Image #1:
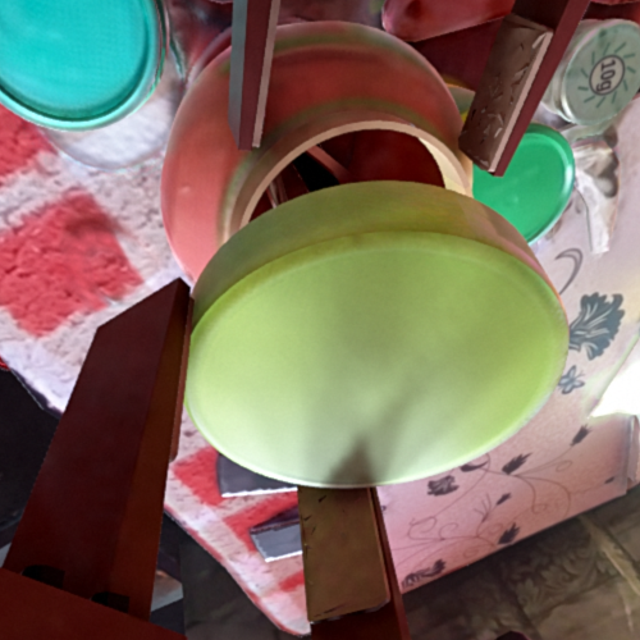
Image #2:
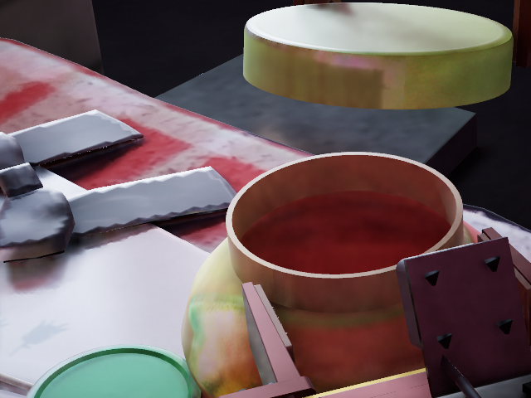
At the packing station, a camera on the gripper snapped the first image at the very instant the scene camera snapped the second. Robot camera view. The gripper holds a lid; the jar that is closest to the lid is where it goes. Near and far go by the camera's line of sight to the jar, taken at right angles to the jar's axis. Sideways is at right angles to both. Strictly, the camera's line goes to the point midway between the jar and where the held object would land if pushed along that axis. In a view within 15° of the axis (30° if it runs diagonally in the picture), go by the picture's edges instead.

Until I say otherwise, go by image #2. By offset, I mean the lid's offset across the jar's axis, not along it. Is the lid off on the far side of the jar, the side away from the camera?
Yes
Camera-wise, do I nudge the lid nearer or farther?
nearer
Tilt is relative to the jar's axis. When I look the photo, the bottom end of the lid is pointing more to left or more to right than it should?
left
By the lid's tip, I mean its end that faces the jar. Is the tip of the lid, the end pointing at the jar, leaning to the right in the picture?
No
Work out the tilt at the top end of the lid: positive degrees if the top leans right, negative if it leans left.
+6°
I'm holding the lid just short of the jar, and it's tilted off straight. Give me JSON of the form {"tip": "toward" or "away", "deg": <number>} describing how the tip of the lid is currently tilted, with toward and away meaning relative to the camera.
{"tip": "toward", "deg": 13}
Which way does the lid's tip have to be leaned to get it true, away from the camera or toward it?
Away
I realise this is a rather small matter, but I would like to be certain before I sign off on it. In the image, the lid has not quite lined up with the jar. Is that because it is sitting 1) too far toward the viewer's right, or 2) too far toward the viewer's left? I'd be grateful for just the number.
1
